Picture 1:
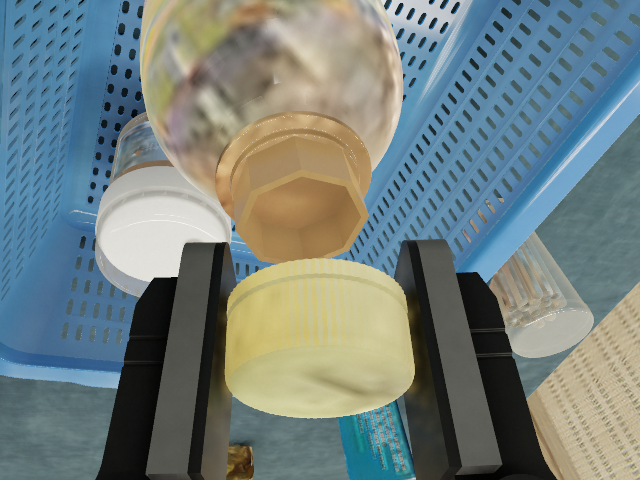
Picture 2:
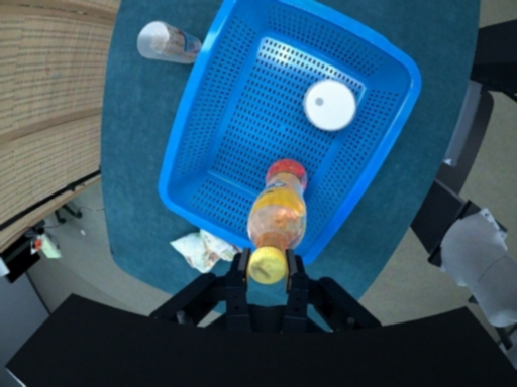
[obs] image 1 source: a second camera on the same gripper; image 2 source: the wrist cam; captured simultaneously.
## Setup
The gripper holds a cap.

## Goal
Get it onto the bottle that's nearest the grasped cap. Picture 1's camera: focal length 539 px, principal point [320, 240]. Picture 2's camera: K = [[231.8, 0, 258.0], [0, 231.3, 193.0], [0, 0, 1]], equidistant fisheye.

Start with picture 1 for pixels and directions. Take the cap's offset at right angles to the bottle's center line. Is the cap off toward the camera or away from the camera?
away from the camera
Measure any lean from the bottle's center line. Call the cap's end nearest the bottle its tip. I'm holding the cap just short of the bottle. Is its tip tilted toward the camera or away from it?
Toward the camera.
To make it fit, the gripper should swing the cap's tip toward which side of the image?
Left
